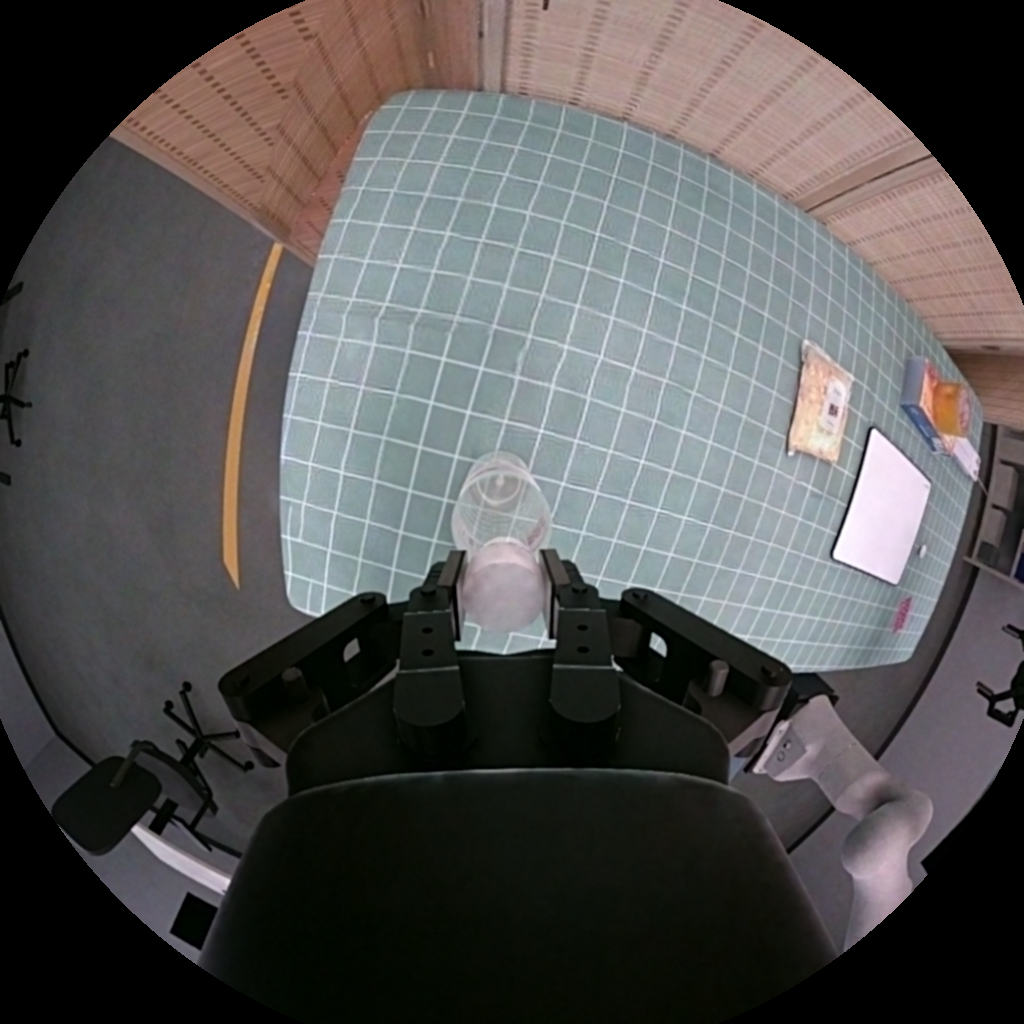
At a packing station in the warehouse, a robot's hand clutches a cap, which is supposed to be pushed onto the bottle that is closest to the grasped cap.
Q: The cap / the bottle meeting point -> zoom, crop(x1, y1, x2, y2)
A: crop(400, 460, 560, 620)
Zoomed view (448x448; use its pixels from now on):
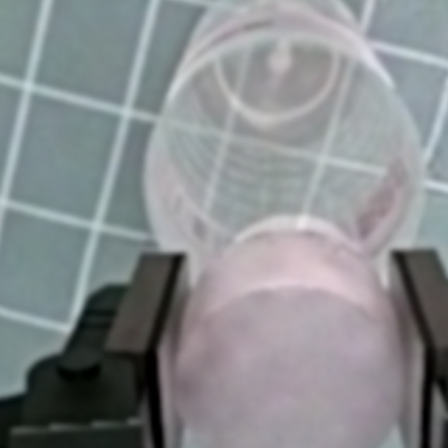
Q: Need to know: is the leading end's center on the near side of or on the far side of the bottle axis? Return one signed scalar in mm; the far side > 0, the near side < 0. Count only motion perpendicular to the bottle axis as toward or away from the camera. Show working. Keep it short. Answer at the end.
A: Leading end at (289, 325), bottle at (292, 285)
Gap along the axis ≈ 27.4 mm
Pushed straight on, it lands at (285, 258)
Its miss has a component of 26.5 px to the near side
Scale that way ≈ 5.34 px/mm
Offset = 26.5 / 5.34 = 5.0 mm
Final answer: -5.0
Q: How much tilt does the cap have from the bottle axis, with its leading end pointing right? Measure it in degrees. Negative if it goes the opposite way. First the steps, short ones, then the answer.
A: Leading end at (289, 325)
20 mm back along its center line: (290, 388)
If it were straight, that would be at (292, 388)
The difference has a component of 2.2 px left
At about 7.62 px/mm, that's 2.2 / 7.62 = 0.3 mm
Its back end leans asin(0.3 / 20) = 1° that way, so its leading end points right
Final answer: 1
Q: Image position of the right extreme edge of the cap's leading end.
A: (392, 319)
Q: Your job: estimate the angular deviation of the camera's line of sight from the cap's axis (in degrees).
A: 25
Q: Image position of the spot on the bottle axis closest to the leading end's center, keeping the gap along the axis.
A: (296, 354)
